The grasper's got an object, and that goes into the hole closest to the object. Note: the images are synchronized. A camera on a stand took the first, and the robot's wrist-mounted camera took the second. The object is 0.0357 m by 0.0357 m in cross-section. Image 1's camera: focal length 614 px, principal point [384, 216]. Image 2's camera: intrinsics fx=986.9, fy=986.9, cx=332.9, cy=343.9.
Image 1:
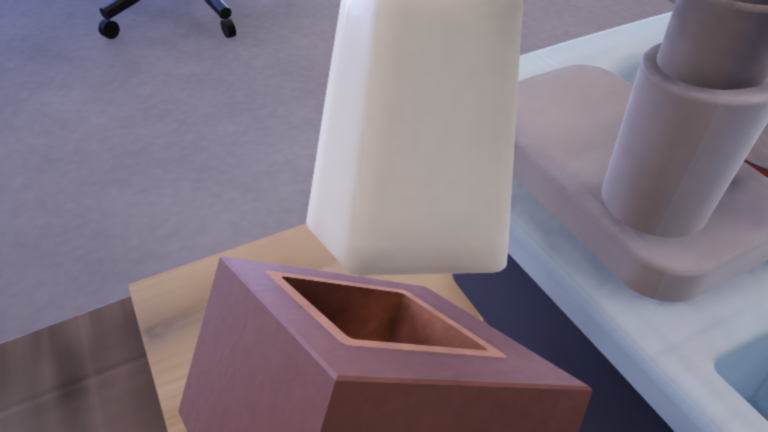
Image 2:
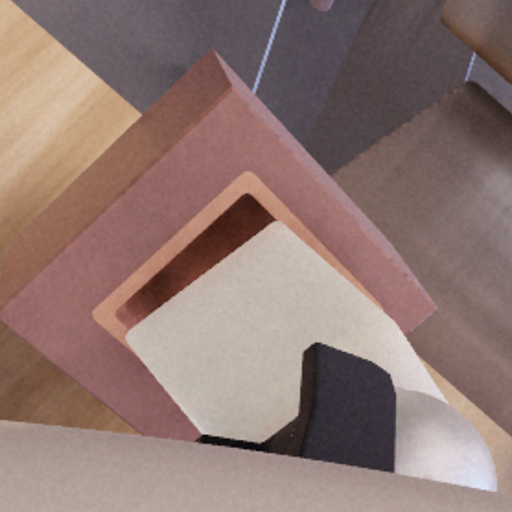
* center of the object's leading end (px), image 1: [399, 251]
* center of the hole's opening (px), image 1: [381, 311]
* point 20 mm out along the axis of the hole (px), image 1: [406, 229]
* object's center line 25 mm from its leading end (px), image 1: [411, 141]
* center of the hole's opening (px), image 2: [242, 313]
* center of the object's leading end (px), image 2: [252, 345]
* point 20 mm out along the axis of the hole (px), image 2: [254, 356]
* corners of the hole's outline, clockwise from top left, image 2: [111, 314], [246, 189], [366, 311], [238, 423]
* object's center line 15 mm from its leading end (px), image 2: [275, 369]
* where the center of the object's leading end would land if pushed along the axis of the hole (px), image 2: [243, 313]
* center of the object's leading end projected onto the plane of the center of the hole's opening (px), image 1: [380, 311]

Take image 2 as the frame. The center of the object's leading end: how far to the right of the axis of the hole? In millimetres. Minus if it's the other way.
0.1

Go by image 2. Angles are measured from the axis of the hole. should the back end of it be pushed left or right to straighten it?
left

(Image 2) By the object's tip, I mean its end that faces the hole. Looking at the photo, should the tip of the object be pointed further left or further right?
It should be pointed further right.

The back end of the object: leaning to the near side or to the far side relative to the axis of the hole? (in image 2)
near side

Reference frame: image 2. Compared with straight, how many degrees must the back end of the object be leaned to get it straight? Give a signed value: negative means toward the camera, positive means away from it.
+6°

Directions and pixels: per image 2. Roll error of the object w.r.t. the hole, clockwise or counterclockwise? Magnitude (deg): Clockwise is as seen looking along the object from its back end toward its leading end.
10° clockwise

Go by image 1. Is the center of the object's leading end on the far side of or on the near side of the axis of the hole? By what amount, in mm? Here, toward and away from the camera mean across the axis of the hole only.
0.2 mm to the far side

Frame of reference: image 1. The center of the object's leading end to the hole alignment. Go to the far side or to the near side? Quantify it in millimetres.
0.2 mm to the near side
